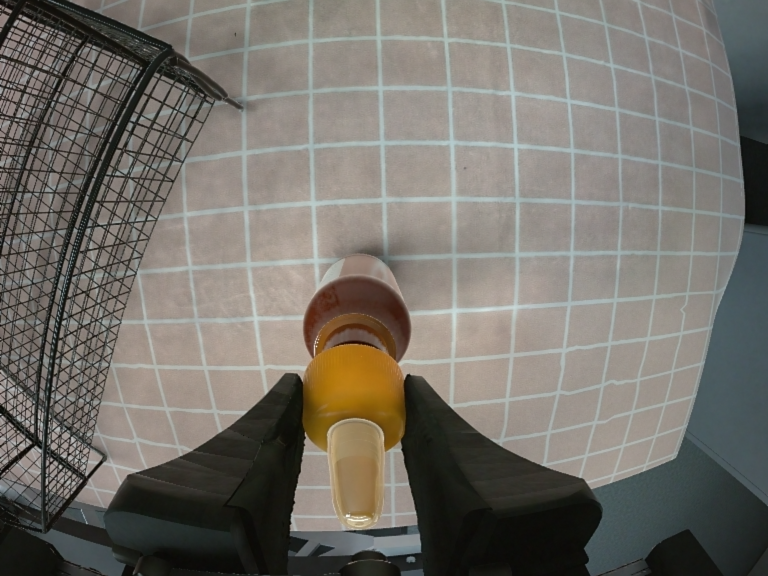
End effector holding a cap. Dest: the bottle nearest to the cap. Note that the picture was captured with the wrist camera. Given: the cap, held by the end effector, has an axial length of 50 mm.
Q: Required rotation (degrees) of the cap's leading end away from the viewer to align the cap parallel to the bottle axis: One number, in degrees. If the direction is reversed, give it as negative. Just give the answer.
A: +16

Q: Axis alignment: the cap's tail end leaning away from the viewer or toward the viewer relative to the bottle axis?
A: Away

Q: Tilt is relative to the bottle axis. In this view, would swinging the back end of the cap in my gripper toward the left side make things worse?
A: No
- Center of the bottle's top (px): (355, 374)
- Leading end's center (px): (353, 383)
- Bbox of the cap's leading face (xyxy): [303, 343, 403, 417]
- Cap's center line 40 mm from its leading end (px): (354, 491)
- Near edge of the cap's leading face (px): (355, 343)
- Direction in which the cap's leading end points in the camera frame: [-0.06, -0.47, 0.88]
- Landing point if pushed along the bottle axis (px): (353, 375)
